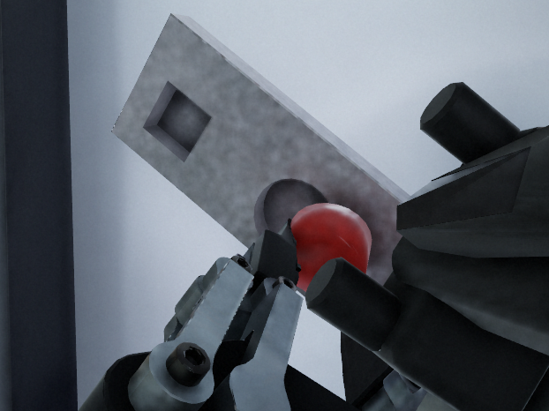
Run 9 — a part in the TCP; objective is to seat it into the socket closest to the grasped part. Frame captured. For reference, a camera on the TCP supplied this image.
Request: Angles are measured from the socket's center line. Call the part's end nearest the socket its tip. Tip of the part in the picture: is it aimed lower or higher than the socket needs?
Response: higher
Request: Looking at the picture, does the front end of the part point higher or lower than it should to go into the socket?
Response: higher
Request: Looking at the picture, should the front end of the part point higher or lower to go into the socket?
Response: lower
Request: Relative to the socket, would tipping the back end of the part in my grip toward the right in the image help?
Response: No
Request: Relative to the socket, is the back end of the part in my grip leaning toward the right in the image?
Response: Yes
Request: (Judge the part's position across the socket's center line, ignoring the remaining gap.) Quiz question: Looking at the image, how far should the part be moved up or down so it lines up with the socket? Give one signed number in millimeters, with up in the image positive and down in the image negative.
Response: +3.2 mm
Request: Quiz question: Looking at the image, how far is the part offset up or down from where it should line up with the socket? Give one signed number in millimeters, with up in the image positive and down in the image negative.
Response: -3.2 mm
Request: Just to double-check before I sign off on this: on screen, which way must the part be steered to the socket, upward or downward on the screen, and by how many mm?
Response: Upward, 3.2 mm
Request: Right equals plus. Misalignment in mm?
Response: 16.8 mm
